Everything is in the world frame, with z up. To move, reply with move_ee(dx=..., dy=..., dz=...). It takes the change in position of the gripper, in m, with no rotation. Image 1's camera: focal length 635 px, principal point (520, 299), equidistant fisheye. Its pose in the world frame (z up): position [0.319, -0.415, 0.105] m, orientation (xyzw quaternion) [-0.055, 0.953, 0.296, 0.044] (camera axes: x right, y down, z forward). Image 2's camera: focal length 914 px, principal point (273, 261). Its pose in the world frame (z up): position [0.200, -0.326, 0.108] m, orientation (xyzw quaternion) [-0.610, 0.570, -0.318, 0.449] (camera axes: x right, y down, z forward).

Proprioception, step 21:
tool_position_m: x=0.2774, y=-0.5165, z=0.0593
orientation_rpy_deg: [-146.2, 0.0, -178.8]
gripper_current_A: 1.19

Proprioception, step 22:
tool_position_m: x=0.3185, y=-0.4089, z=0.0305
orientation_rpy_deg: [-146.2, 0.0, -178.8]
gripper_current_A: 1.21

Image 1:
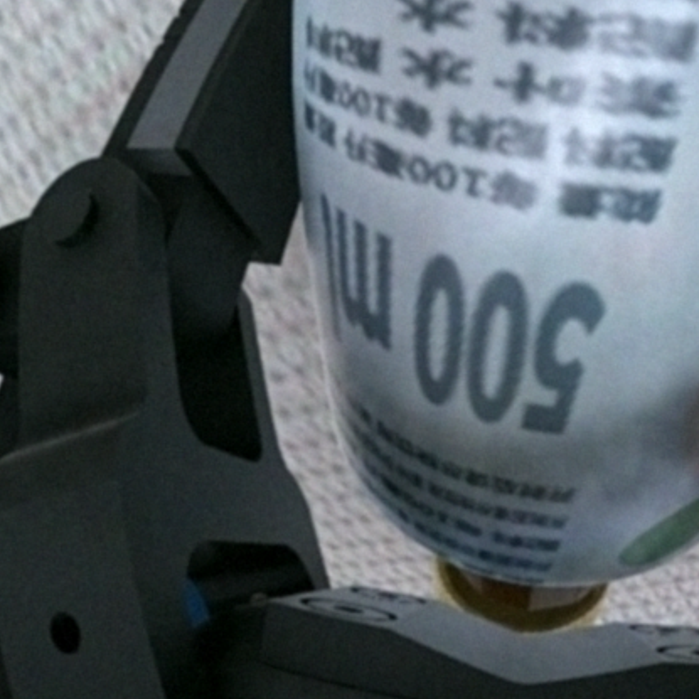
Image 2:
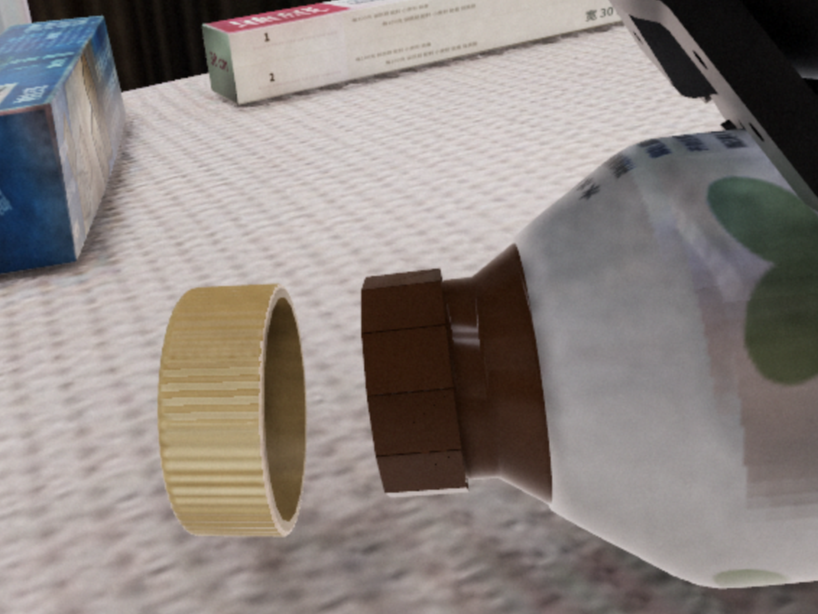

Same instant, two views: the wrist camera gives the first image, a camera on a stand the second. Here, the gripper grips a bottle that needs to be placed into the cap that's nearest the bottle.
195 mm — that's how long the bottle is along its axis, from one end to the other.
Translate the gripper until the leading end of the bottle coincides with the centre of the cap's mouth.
move_ee(dx=0.0008, dy=0.0143, dz=-0.0038)

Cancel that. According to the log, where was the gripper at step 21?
x=0.2774, y=-0.5165, z=0.0593

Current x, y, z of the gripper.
x=0.3185, y=-0.4089, z=0.0305
